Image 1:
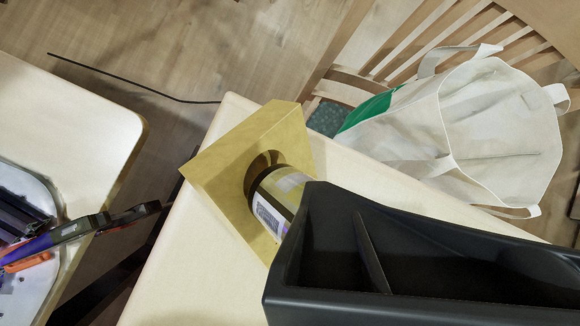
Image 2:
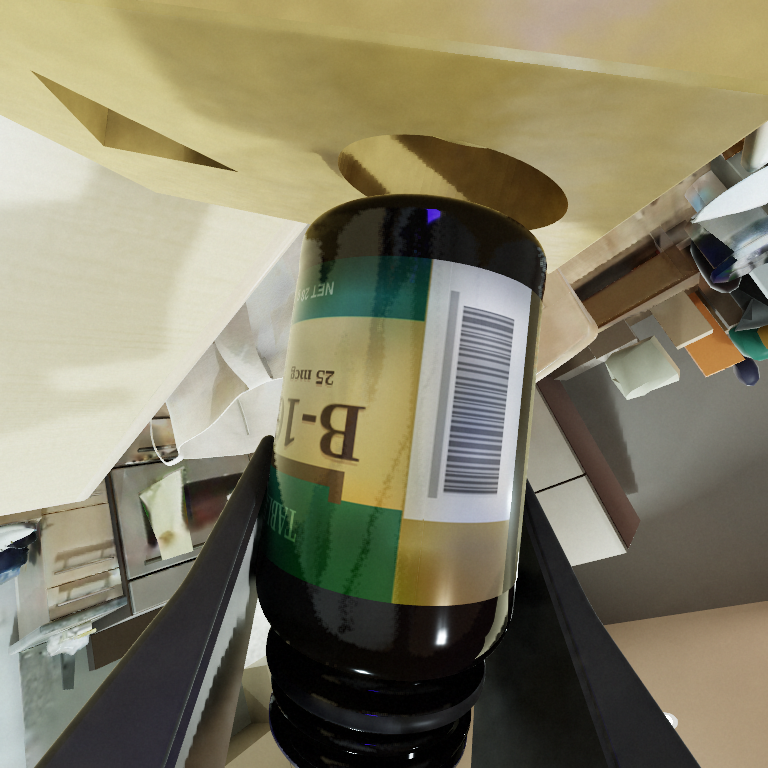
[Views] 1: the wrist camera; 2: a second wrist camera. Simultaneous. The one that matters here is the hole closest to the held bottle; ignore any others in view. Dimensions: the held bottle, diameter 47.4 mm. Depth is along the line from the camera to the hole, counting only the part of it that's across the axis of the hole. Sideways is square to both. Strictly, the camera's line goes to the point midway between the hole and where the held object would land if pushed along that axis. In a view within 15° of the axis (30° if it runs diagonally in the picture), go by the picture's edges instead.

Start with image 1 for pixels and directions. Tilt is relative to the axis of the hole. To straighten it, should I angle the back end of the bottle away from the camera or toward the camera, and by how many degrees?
Away from the camera, 13 degrees

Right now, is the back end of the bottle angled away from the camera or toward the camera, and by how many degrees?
Toward the camera, 13 degrees

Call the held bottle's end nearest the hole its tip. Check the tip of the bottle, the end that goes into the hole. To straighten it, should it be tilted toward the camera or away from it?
Toward the camera

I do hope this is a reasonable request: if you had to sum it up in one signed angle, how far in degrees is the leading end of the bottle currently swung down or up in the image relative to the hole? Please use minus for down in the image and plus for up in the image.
+7°

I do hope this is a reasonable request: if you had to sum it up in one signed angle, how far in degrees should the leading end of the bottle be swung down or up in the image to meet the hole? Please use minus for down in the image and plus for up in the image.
-7°

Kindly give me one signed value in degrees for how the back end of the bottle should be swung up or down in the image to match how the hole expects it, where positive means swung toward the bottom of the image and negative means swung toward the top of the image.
-7°

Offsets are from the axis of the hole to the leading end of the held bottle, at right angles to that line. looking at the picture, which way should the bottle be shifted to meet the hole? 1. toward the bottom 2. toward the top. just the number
2

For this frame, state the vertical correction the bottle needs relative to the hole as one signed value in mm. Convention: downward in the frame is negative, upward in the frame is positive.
+7 mm

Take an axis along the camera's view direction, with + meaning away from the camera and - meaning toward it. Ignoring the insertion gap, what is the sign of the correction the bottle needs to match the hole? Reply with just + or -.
+

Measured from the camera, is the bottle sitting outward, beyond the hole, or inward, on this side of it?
Inward
